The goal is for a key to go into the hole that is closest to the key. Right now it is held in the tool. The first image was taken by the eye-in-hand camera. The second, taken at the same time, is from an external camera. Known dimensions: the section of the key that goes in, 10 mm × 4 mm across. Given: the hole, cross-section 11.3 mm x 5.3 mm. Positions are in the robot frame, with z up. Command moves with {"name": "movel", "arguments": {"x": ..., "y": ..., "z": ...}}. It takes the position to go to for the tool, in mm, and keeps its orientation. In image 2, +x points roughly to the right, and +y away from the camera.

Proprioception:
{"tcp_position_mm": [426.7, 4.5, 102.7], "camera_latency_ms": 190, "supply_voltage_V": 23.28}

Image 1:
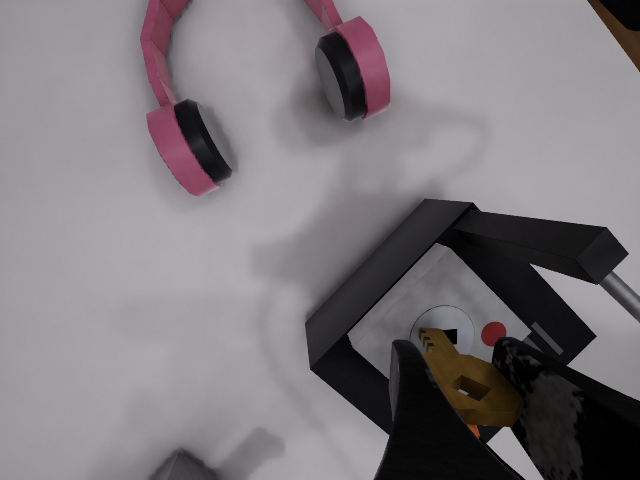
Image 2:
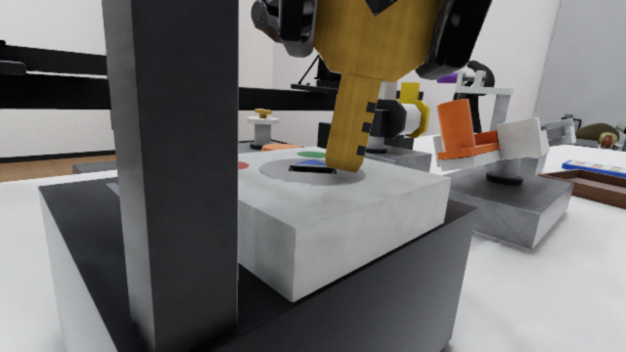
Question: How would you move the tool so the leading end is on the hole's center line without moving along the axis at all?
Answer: {"name": "movel", "arguments": {"x": 419.1, "y": 9.3, "z": 102.7}}
